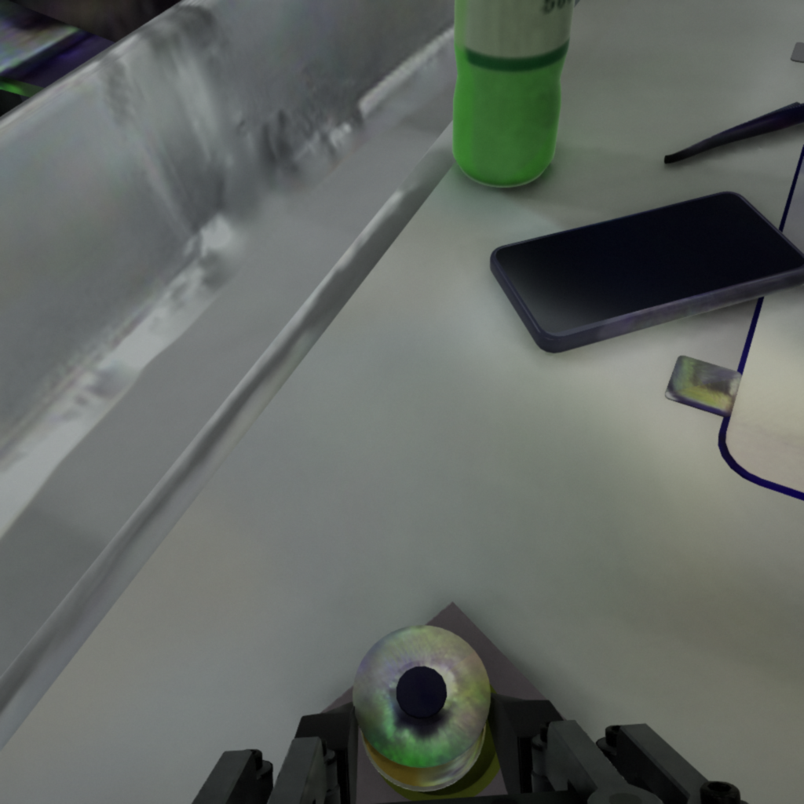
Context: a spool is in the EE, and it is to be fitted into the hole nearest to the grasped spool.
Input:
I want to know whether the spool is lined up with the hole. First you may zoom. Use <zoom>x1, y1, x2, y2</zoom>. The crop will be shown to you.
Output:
<zoom>220, 514, 510, 804</zoom>
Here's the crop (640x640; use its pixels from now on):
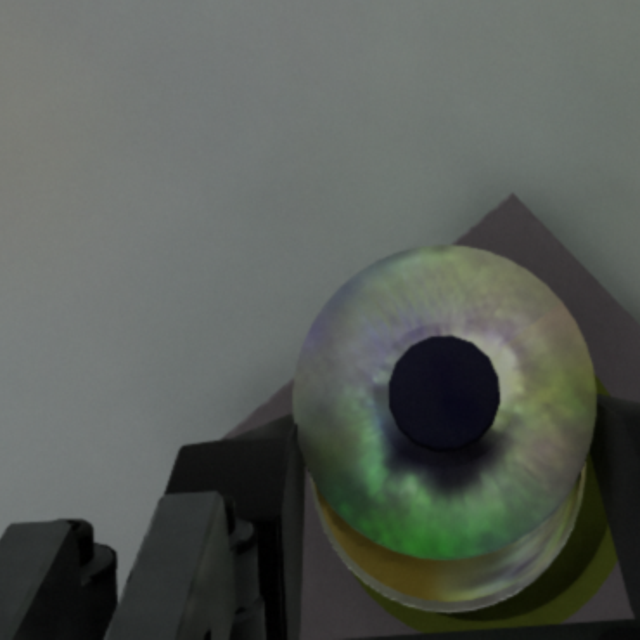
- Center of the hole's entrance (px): [479, 472]
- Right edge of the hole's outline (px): [614, 469]
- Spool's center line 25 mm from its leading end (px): [444, 400]
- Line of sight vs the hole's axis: 16°
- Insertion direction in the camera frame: [0.04, 0.64, 0.77]
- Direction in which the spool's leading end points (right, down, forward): [0.04, 0.63, 0.77]
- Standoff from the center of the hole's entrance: 33 mm
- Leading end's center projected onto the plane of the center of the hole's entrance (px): [451, 528]
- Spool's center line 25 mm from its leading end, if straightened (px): [443, 399]
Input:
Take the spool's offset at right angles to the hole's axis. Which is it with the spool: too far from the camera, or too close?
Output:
Too close to the camera, 8 mm.
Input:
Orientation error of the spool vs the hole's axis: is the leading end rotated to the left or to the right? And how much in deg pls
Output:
0°
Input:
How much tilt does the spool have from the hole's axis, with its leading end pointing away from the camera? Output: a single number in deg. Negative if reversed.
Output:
0
